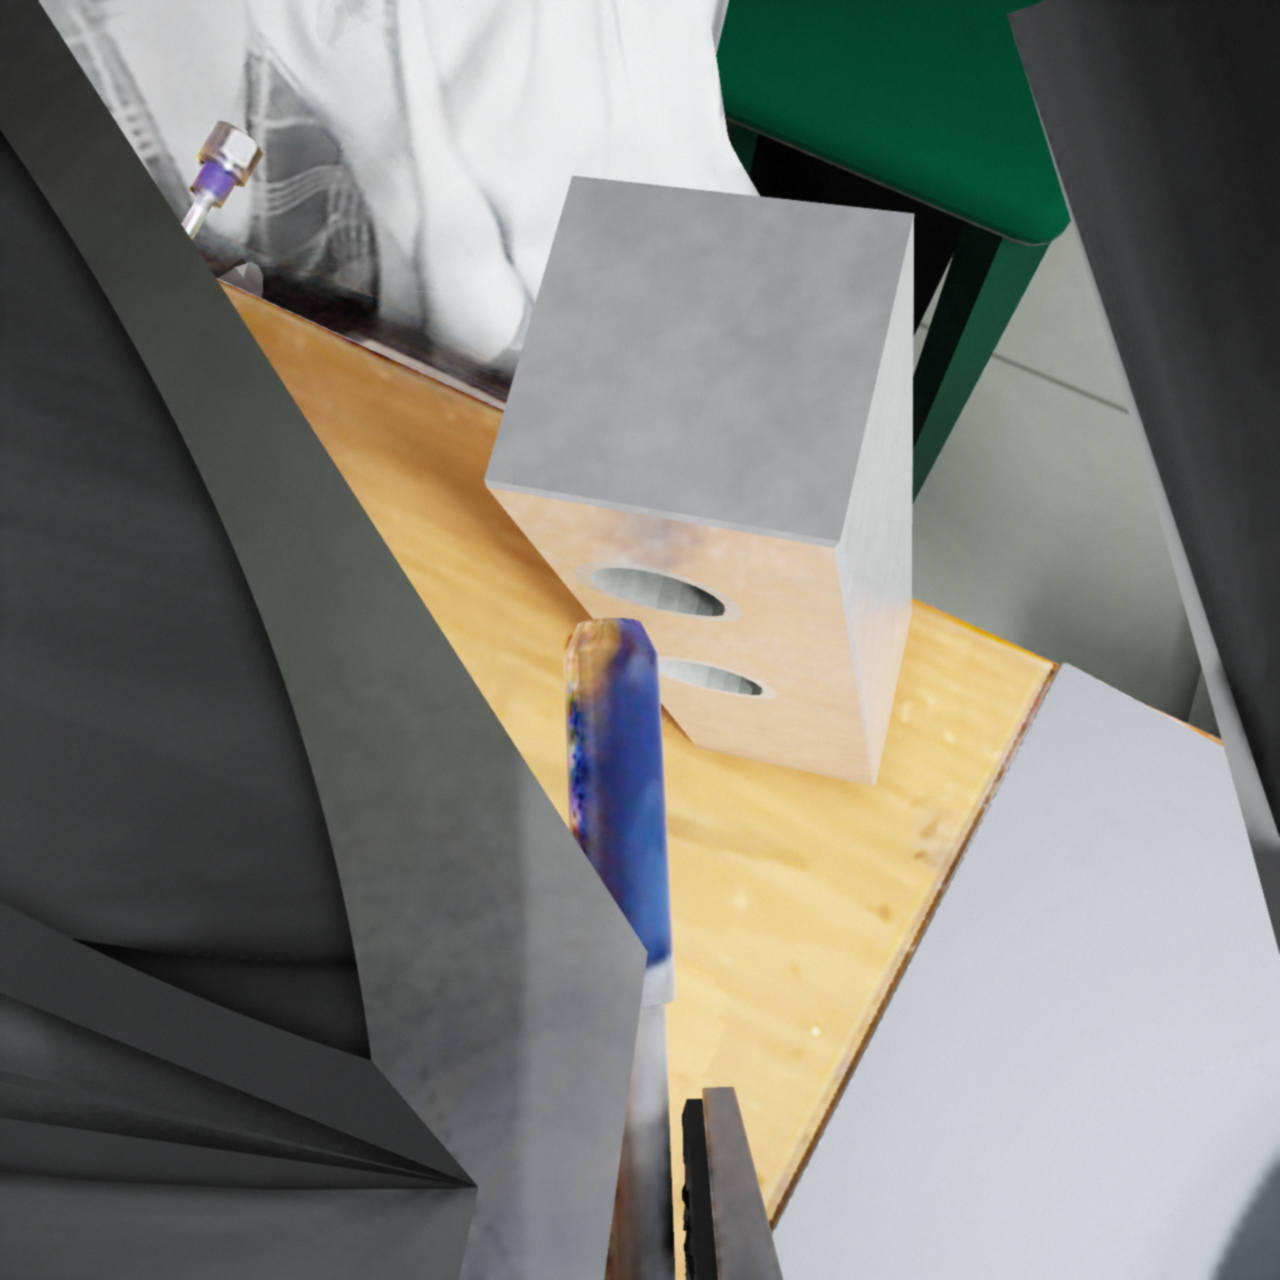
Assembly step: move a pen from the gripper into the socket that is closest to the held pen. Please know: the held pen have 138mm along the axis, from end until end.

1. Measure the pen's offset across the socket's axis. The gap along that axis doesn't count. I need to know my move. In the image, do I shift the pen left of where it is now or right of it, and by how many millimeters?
Right of it, 5.1 mm
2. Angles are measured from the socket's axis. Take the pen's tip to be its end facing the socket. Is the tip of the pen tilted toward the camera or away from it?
toward
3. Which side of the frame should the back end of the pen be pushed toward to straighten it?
Left
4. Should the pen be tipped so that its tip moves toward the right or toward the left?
Its tip should move toward the right.
